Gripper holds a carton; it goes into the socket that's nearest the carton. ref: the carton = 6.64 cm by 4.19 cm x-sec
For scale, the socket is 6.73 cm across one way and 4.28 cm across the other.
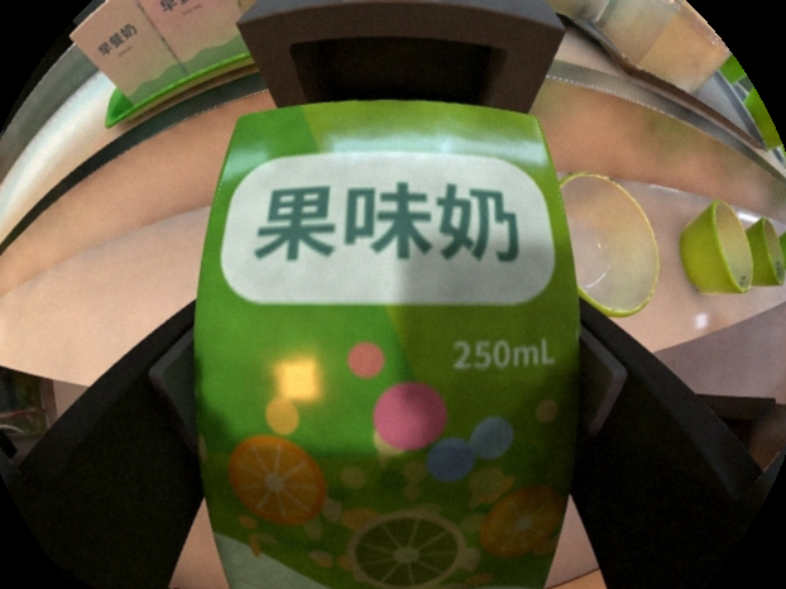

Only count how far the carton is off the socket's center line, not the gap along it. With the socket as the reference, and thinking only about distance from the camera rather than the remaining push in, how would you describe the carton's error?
Closer to the camera than the target

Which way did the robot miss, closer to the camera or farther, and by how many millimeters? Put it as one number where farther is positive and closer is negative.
-6.3 mm

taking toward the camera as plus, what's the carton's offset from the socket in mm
+6.3 mm

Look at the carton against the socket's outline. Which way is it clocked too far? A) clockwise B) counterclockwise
A

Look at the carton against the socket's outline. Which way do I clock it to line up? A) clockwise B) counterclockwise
B

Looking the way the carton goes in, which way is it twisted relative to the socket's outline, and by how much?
Clockwise, 3°

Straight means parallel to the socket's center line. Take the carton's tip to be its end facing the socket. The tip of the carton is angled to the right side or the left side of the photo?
It is angled to the left side.

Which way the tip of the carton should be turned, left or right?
It should be turned to the right.
